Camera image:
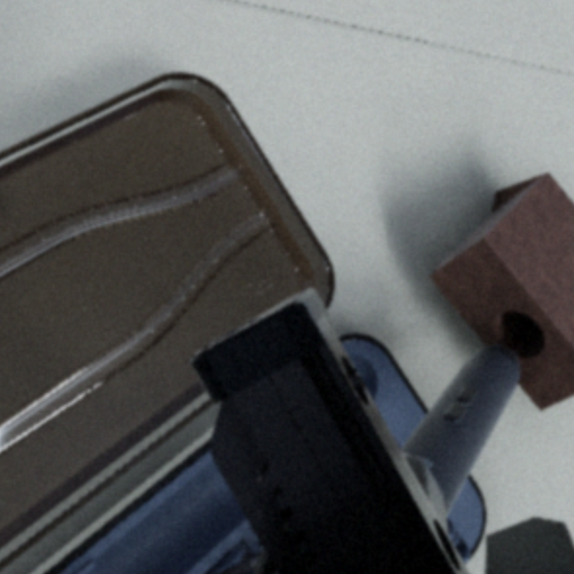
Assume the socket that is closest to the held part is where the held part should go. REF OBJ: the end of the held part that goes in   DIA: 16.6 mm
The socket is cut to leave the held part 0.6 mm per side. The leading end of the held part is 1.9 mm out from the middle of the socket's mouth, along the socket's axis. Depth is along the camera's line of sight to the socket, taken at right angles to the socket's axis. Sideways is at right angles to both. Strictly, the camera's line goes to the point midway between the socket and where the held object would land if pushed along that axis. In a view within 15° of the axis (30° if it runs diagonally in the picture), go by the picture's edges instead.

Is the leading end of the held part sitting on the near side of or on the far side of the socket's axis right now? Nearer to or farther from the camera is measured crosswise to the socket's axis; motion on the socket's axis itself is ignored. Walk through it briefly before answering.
Leading end at [509, 345], socket at [519, 335]
Gap along the axis ≈ 1.9 mm
Pushed straight in, it lands at [512, 342]
Its miss has a component of 10.2 px to the far side
Scale that way ≈ 2.28 px/mm
Offset = 10.2 / 2.28 = 4.5 mm
Answer: Far side
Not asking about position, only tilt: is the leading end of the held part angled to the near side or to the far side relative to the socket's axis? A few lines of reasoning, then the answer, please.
If it were straight, the held part would be seen about 45° from end-on
It's seen about 24° from end-on
Its back end leans 45 - 24 = 21° to the near side, so its leading end points to the far side
Answer: Far side
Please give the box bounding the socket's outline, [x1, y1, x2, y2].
[494, 311, 544, 358]
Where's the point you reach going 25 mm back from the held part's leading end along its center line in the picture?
[490, 375]
